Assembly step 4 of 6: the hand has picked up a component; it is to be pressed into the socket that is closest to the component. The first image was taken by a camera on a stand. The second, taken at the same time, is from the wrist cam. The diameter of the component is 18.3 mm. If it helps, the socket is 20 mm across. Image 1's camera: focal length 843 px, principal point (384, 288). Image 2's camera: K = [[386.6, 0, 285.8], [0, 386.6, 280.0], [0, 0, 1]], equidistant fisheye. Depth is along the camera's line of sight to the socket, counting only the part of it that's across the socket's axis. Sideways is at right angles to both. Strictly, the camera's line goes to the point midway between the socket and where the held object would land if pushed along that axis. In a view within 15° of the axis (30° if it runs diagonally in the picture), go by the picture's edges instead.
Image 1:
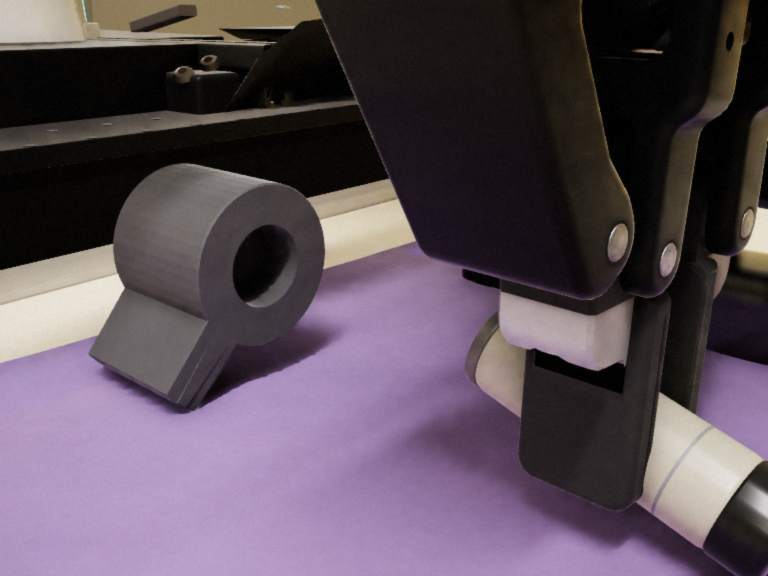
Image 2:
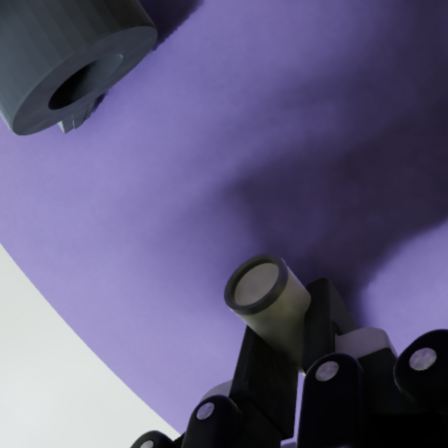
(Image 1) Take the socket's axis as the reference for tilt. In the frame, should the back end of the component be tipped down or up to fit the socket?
up
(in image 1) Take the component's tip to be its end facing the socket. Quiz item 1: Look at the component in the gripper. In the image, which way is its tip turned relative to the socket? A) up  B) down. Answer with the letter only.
A
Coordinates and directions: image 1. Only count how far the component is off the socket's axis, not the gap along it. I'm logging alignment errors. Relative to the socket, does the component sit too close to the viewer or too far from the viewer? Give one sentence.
It sits too far from the viewer.
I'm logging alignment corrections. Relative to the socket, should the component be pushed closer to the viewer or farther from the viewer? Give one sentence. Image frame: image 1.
It should be pushed closer to the viewer.
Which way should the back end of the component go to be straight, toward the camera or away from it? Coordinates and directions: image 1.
Toward the camera, by 6°.
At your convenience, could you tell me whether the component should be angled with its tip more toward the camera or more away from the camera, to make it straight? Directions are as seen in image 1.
Away
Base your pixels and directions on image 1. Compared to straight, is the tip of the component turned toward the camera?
Yes
